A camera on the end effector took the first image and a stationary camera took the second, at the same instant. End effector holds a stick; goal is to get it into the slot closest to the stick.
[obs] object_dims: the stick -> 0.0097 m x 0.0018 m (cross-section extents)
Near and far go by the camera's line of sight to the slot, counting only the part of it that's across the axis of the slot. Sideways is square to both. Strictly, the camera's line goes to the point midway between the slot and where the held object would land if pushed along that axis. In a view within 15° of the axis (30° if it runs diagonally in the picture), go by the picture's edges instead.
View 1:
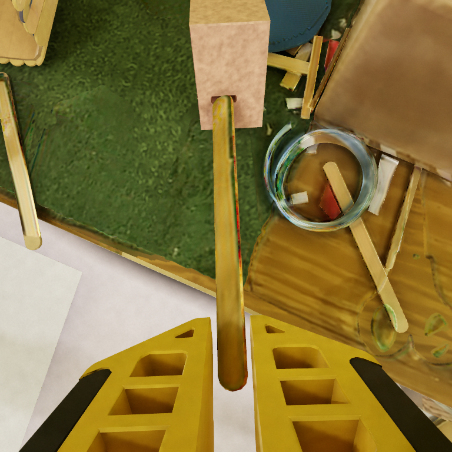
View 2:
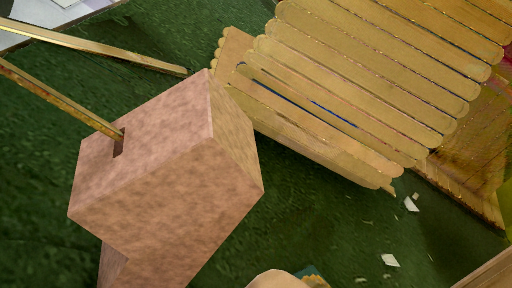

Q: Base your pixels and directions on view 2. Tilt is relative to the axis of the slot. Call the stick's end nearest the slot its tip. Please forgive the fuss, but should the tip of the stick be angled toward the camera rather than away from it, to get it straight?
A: No
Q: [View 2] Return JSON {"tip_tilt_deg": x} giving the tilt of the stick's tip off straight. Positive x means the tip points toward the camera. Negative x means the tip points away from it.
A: {"tip_tilt_deg": 8.1}
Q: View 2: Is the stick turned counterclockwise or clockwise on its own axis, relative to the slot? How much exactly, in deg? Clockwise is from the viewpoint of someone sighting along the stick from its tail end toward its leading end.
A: Counterclockwise, 26.8°
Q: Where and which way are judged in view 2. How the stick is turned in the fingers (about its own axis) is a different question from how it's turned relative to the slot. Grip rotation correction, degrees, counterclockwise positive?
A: -26.2°
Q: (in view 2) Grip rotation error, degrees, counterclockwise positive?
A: +26.2°
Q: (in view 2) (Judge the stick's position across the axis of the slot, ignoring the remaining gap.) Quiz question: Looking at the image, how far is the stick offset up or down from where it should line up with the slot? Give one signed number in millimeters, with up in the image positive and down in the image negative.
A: +1.6 mm
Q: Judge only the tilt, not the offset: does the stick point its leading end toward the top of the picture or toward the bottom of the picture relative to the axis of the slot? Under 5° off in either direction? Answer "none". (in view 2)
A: Up
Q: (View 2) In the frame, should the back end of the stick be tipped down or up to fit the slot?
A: up
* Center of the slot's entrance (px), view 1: [223, 99]
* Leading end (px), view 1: [222, 96]
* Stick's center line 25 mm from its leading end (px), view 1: [224, 144]
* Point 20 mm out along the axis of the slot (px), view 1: [225, 128]
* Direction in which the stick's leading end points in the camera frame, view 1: [-0.03, -0.93, 0.38]
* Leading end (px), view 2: [122, 137]
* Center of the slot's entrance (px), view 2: [118, 142]
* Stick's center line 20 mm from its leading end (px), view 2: [57, 99]
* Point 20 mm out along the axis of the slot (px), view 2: [65, 95]
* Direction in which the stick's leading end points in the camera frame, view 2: [0.69, 0.49, 0.54]
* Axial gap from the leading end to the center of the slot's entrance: 0.3 mm
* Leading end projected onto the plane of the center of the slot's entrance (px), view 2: [123, 138]
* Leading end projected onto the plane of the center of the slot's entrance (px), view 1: [222, 96]
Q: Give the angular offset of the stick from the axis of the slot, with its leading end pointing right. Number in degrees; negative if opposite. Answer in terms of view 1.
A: +1.4
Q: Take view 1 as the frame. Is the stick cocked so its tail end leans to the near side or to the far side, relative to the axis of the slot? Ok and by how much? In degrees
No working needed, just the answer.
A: Far side, 13.1°
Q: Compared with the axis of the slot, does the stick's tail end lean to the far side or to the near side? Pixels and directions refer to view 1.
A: Far side
